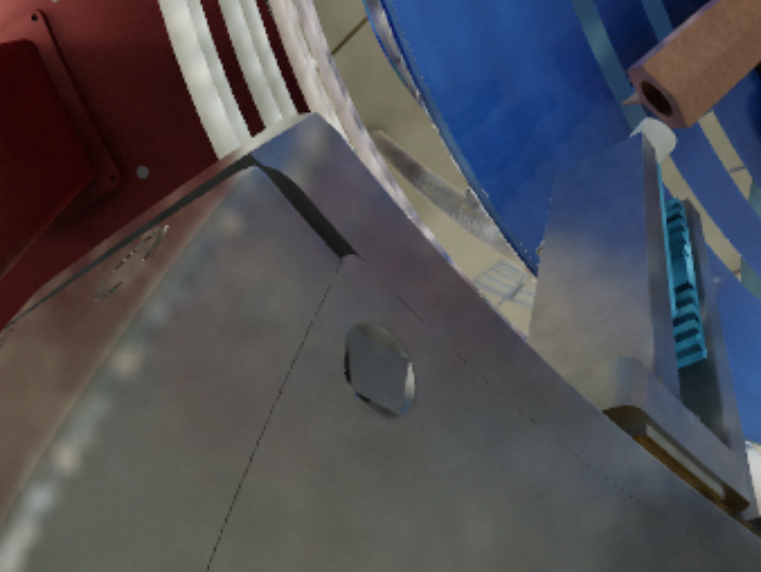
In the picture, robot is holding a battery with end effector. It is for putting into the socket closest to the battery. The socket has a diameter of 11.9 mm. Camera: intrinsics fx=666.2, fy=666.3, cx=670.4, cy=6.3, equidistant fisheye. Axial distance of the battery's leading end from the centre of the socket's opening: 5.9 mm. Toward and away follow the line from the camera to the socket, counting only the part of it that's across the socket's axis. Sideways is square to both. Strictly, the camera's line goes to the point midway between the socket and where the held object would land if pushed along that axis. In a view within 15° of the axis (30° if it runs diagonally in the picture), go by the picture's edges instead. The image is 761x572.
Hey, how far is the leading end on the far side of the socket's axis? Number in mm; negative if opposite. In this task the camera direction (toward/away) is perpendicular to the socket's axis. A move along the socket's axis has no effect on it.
-4.7
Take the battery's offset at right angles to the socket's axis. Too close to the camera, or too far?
Too close.
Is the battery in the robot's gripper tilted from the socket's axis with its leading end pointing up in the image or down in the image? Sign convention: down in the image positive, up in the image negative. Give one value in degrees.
-8
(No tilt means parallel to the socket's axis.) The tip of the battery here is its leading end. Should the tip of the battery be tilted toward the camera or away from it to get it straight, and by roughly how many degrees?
Toward the camera, 13°
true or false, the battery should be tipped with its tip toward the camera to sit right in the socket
true
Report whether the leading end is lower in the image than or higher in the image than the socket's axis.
Lower
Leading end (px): (661, 129)
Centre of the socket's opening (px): (656, 99)
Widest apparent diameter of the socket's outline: 46 px
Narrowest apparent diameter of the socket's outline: 15 px
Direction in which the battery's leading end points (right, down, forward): [0.52, -0.58, 0.63]
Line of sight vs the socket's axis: 71 deg
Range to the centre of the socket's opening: 17.3 cm
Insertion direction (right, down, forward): [0.70, -0.57, 0.43]
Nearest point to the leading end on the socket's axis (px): (640, 113)
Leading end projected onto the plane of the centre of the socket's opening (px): (678, 114)
